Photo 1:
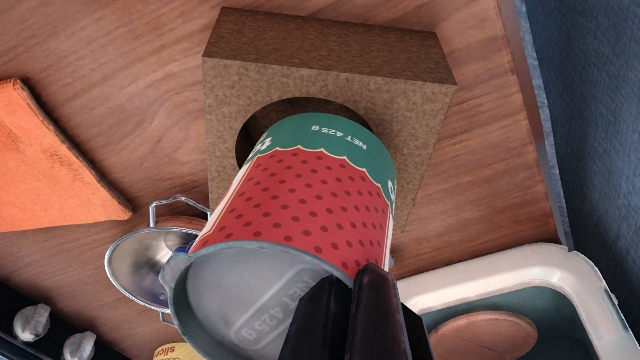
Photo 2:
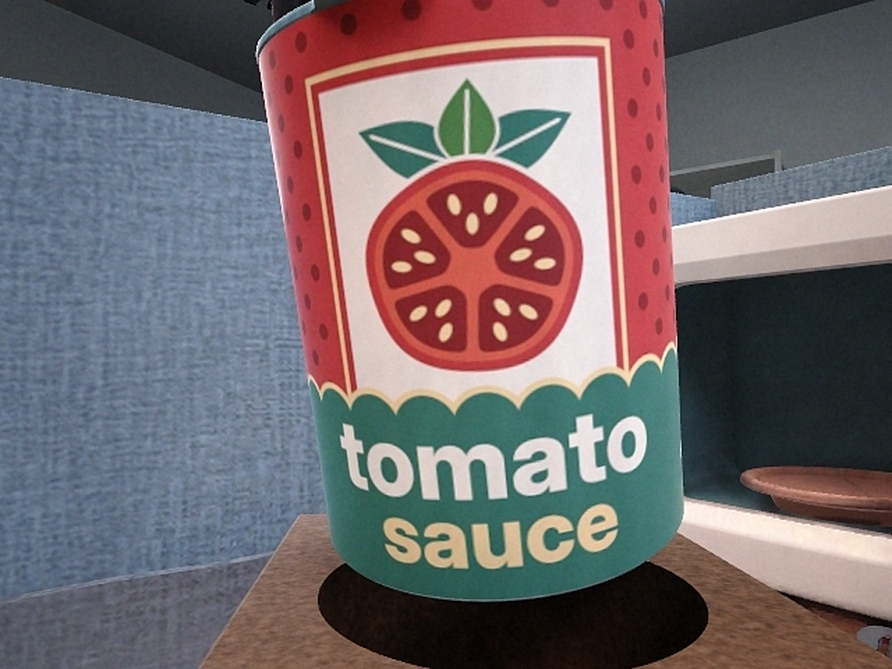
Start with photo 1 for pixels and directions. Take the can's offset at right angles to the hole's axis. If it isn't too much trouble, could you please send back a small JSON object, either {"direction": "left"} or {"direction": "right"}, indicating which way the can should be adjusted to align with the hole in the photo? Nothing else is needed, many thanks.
{"direction": "left"}

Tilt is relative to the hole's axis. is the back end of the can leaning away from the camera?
no

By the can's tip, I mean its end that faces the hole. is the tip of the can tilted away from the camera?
yes

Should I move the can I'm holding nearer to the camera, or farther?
I should move it nearer.

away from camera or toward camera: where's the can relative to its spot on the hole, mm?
away from camera, 1.1 mm

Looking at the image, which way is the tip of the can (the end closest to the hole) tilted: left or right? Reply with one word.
right

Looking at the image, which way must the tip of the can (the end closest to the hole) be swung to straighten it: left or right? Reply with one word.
left

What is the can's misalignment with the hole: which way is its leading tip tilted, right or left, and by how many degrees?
Right, 11 degrees
